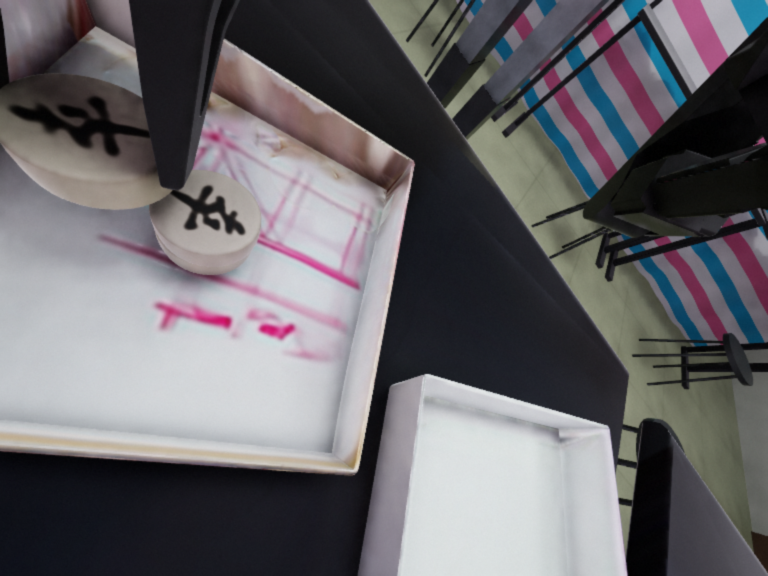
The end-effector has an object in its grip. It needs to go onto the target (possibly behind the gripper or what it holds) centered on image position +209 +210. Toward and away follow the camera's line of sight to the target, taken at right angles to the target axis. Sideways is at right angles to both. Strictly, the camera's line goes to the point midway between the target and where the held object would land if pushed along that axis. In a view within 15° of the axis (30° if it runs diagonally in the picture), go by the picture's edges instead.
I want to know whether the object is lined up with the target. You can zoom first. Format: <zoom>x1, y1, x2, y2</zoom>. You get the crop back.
<zoom>0, 0, 360, 360</zoom>
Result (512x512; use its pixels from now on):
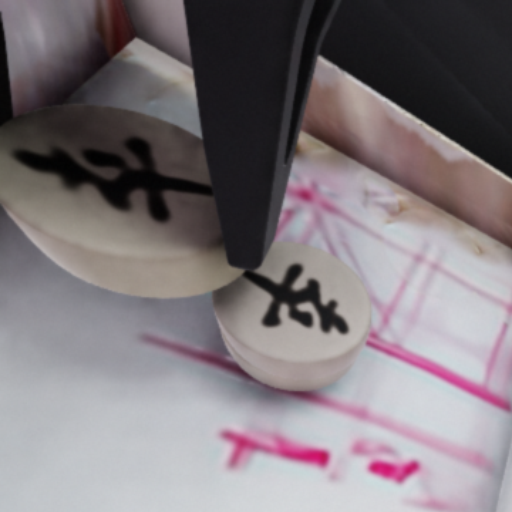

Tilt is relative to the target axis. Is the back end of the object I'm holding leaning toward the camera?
No.

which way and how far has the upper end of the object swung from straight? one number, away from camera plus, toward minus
+4°

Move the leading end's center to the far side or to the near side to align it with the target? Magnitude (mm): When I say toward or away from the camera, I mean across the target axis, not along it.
Near side, 11.8 mm

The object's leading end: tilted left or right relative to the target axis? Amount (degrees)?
Left, 2°

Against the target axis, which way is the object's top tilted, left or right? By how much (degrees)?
Right, 2°

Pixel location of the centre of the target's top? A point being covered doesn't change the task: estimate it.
[298, 299]

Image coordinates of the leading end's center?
[156, 230]

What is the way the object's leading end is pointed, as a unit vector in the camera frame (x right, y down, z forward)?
[-0.48, 0.34, 0.81]

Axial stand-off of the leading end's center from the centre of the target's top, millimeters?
4.7 mm

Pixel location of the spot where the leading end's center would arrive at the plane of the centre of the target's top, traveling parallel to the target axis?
[166, 248]
